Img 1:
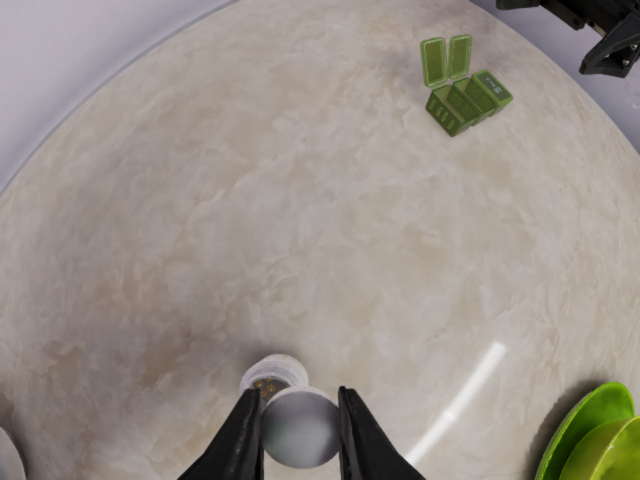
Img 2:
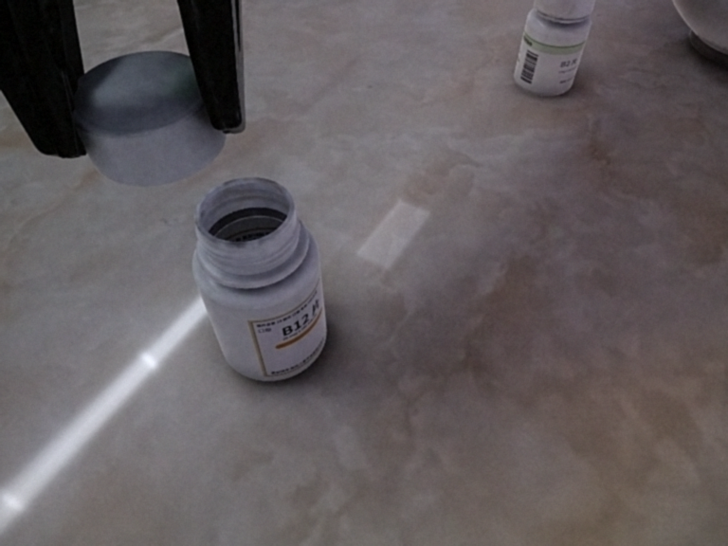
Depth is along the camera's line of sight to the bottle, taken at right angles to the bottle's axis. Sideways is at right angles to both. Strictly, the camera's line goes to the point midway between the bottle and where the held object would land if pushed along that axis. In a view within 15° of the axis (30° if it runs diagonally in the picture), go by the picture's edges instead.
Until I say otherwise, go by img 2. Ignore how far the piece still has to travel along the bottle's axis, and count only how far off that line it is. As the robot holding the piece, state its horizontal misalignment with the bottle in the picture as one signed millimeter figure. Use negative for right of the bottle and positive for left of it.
+13.8 mm
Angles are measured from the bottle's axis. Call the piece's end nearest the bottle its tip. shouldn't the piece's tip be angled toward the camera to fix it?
yes
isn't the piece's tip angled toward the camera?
no
